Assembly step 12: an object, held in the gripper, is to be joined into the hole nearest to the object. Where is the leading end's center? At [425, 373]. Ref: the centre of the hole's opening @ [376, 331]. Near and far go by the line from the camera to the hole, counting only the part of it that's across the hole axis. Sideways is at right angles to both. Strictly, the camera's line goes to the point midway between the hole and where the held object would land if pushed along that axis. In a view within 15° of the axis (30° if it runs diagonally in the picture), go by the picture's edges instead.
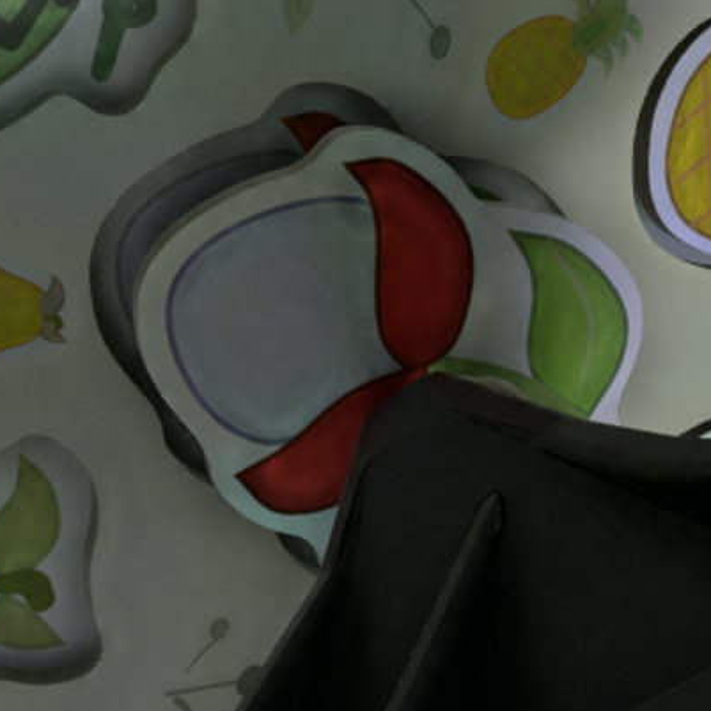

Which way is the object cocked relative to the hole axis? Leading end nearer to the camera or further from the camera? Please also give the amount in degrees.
Further, 6 degrees
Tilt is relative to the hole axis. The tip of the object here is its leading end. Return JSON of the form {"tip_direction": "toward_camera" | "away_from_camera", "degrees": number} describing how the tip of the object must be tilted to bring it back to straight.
{"tip_direction": "toward_camera", "degrees": 6}
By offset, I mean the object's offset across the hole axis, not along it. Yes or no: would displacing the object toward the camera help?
Yes
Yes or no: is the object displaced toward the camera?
No
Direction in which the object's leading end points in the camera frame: [-0.35, -0.23, 0.91]
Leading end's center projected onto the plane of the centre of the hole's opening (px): [402, 357]
